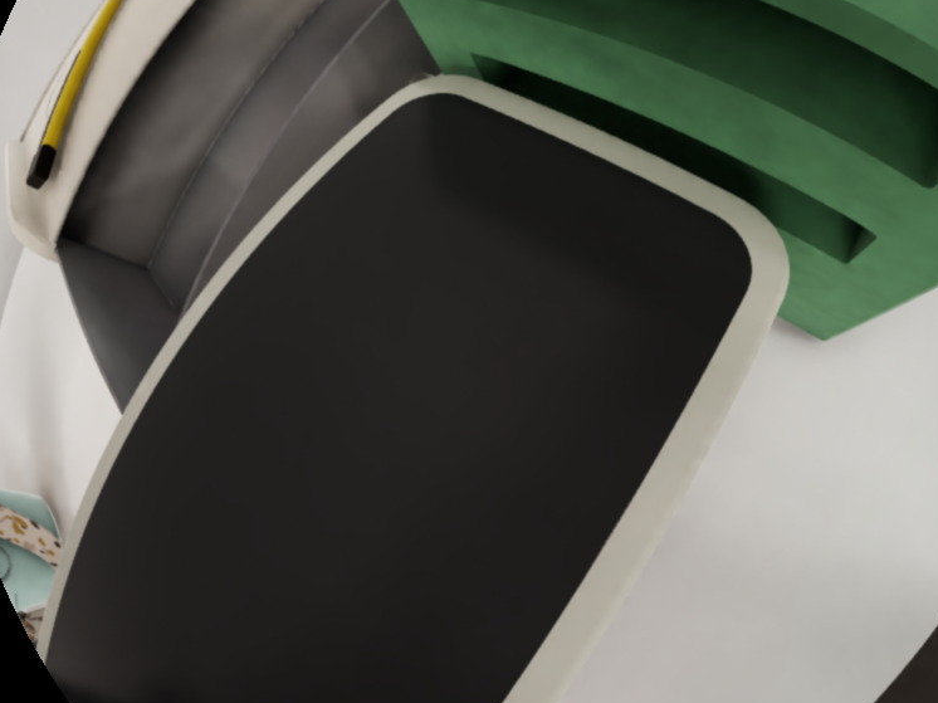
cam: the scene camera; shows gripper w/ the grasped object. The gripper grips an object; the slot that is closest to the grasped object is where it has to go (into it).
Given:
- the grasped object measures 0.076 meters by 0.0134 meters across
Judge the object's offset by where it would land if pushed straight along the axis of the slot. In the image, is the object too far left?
Yes
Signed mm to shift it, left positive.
-7 mm
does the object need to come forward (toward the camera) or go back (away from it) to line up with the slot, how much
forward, 4 mm
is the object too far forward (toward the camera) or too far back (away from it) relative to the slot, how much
too far back, 4 mm
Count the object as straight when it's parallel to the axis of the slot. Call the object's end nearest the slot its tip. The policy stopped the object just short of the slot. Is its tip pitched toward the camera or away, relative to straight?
Its tip is pitched away from the camera.
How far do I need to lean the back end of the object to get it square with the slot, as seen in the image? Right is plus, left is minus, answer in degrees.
6°
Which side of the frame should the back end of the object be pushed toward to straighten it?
Right
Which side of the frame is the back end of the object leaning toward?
Left
